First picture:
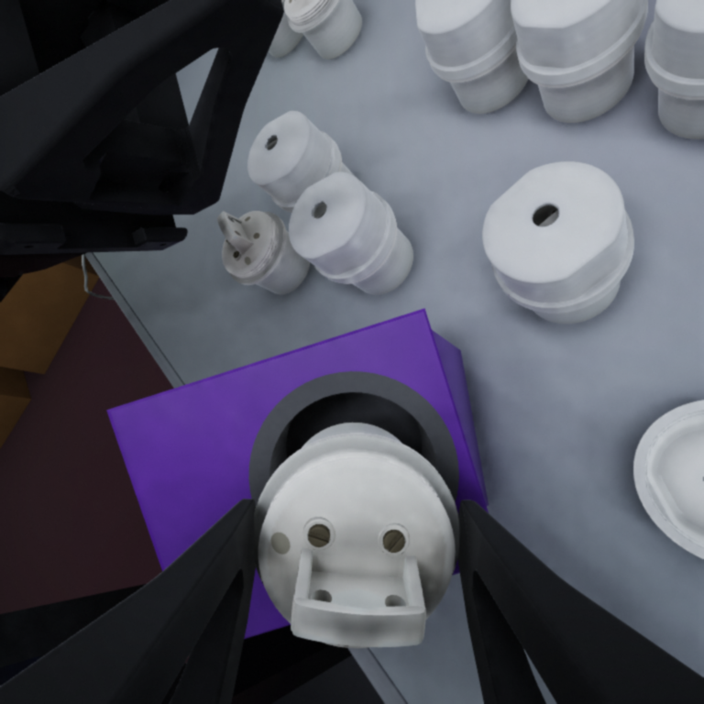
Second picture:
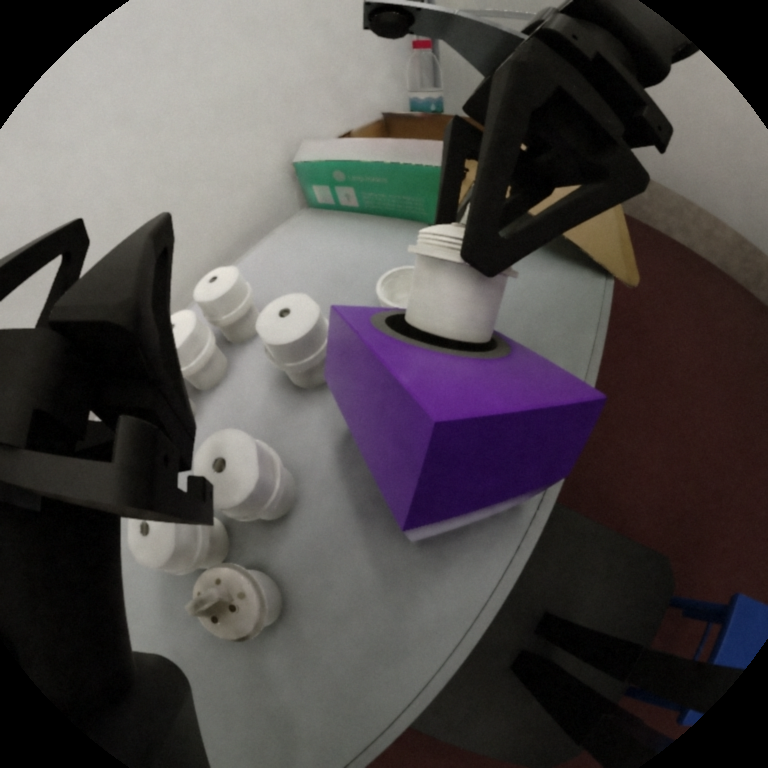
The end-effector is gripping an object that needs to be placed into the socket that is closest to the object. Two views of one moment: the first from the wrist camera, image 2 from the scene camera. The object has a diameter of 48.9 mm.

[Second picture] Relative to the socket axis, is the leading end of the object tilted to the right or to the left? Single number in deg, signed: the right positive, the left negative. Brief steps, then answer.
Leading end at x=447, y=328
30 mm back along its center line: x=462, y=263
If it were straight, that would be at x=461, y=263
The difference has a component of 1.2 px to the right
At about 2.3 px/mm, that's 1.2 / 2.3 = 0.5 mm
Its back end leans asin(0.5 / 30) = 1° that way, so its leading end points to the left
=> -1

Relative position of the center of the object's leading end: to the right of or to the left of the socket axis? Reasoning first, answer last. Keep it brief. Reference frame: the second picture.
Leading end at x=447, y=328, socket at x=441, y=329
Gap along the axis ≈ 1.2 mm
Pushed straight in, it lands at x=447, y=330
Its miss has a component of 5.5 px to the right
Scale that way ≈ 2.2 px/mm
Offset = 5.5 / 2.2 = 2.5 mm
=> Right

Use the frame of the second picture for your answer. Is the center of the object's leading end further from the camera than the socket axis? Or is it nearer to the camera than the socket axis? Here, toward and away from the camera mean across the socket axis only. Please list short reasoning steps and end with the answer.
The second picture: leading end at x=447, y=328, socket at x=441, y=329
The first picture: leading end at x=353, y=485, socket at x=353, y=476
Let g be the gap along the axis, d the offset away from the second picture's camera, and s the offset to the right in the second picture
s ≈ 2.5 mm
In the second picture it looks 1.4 mm out along the axis: 0.97 g + 0.25 d = 1.4
In the first picture it looks 0.0 mm across the axis (right is positive): 0.96 d - 0.3 s = 0.0
Solving: g = 1.2 mm, d = 0.8 mm
=> Further

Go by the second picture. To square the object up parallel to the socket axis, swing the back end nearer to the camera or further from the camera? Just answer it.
Nearer
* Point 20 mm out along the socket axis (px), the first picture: x=353, y=500
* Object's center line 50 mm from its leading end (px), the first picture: x=358, y=582
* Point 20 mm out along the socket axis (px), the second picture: x=451, y=287
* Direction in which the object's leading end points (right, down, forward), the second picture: [-0.17, 0.89, 0.41]
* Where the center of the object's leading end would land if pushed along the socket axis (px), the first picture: x=353, y=484

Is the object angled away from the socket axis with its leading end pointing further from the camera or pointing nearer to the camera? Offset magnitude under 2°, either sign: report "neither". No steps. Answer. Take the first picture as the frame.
neither

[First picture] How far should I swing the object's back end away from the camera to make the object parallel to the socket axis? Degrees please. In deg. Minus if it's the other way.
-1
